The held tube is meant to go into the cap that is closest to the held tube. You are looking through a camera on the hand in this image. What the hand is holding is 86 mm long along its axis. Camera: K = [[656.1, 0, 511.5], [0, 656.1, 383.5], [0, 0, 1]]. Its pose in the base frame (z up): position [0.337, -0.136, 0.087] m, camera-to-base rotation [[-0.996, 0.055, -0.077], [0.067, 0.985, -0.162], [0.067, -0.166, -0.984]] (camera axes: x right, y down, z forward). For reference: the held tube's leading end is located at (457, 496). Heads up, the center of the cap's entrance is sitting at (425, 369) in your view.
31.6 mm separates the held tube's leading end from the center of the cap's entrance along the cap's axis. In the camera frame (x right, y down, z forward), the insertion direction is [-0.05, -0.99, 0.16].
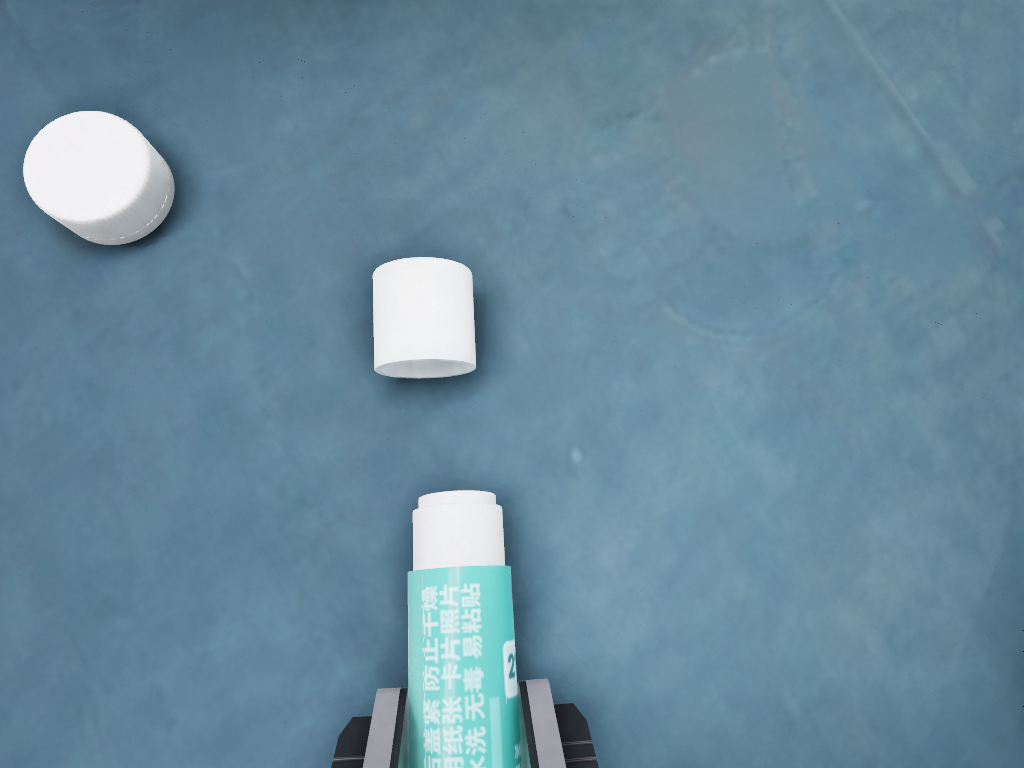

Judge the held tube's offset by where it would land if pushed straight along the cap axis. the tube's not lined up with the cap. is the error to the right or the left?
to the right

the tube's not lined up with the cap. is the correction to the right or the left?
to the left

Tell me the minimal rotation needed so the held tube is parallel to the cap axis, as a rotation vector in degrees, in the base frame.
[-9, 0, 0]

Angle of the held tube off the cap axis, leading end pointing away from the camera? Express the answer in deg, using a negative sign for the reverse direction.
9

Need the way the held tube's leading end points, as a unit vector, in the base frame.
[-0.02, -0.99, -0.16]
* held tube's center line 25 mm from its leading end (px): (460, 605)
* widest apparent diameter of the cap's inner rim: 88 px
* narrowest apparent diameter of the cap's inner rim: 17 px
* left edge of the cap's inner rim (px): (381, 371)
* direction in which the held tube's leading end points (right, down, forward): [-0.06, -0.95, 0.32]
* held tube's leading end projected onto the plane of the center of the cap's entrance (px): (452, 368)
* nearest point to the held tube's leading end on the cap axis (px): (429, 498)
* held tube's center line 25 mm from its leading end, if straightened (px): (461, 604)
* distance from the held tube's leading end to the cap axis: 7 mm
